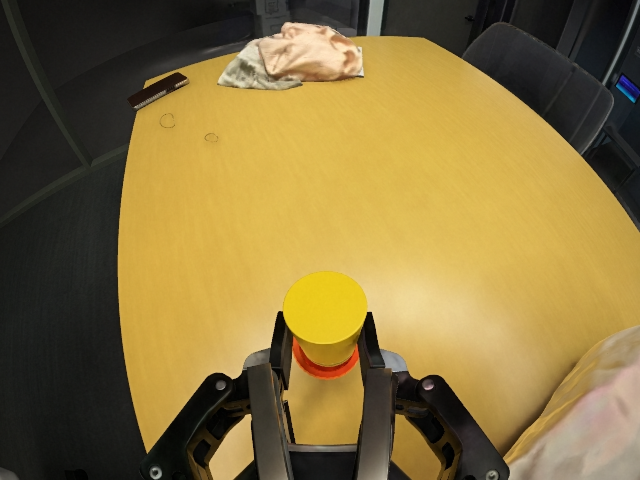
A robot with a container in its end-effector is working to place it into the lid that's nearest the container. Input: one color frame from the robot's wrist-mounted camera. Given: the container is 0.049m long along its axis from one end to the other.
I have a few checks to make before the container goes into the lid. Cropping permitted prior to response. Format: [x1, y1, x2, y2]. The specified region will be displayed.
[270, 300, 380, 410]
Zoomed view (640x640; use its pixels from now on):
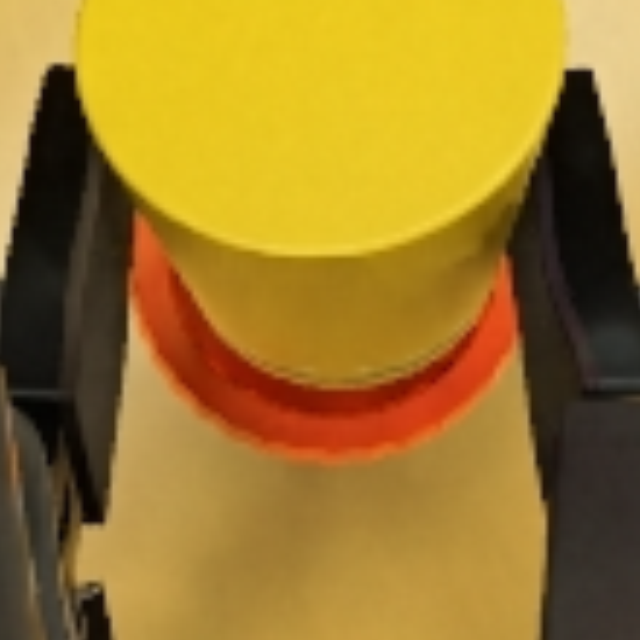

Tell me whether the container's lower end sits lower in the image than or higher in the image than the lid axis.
Lower

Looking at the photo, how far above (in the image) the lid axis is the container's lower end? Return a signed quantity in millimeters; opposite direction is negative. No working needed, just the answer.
-1.5

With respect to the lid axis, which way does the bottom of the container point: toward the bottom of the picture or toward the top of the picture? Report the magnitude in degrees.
10.9° down

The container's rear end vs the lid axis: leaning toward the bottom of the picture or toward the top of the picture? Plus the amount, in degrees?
10.9° up

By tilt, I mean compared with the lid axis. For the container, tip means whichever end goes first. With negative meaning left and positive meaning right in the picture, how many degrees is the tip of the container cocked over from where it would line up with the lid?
4.9°

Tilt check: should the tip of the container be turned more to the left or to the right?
left

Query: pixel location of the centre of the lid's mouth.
[333, 255]

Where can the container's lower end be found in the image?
[343, 243]

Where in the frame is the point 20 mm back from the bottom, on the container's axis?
[335, 169]

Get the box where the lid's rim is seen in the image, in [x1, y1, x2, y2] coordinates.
[171, 102, 495, 414]

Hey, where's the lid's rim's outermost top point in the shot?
[331, 100]

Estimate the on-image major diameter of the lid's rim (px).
326

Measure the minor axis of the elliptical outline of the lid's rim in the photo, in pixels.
307

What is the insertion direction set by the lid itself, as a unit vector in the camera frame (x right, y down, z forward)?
[-0.01, 0.53, 0.85]

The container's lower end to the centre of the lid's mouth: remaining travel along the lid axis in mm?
Unclear when looking along the axis: about 3 to 24 mm. A side view would settle it.

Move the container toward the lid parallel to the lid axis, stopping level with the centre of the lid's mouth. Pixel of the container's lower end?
[337, 267]
